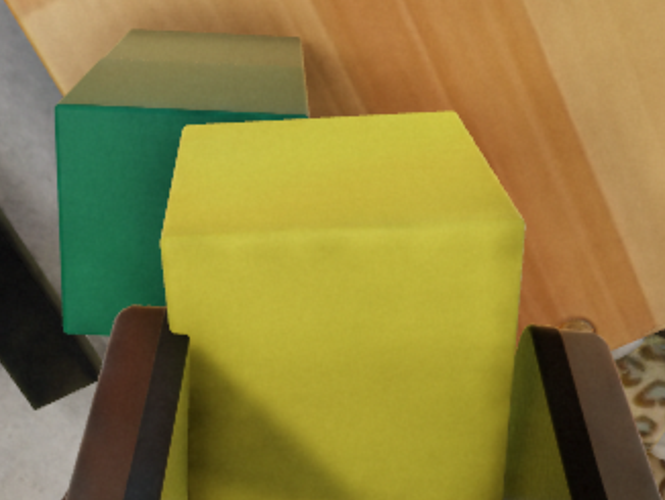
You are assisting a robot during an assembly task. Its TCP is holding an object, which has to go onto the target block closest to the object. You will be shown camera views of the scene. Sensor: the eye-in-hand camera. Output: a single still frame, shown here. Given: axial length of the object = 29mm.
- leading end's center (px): (322, 239)
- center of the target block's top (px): (179, 231)
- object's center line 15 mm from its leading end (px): (332, 302)
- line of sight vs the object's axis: 25.0°
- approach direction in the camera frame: [0.03, -0.39, 0.92]
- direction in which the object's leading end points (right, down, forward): [0.00, -0.45, 0.89]
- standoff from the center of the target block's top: 4 mm
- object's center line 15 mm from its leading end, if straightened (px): (327, 293)
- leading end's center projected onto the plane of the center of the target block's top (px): (320, 226)
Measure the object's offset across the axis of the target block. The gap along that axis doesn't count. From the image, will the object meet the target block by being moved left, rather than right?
Yes
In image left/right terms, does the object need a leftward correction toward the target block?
Yes
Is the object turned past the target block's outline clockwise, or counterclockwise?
counterclockwise
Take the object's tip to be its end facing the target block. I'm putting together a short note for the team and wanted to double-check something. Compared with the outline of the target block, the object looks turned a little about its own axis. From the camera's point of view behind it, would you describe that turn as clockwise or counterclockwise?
Counterclockwise
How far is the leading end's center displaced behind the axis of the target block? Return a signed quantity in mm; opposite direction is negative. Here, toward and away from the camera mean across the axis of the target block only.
-2
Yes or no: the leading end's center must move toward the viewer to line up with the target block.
no
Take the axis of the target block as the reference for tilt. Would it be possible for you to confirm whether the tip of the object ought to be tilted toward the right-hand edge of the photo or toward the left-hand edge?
It ought to be tilted toward the right-hand edge.
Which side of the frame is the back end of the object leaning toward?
Right
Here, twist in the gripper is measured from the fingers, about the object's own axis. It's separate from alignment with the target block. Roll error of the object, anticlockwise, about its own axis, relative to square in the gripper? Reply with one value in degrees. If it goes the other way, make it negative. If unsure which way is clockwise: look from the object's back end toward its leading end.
5.6
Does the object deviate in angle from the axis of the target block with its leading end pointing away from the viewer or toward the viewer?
toward
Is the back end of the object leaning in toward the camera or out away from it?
away
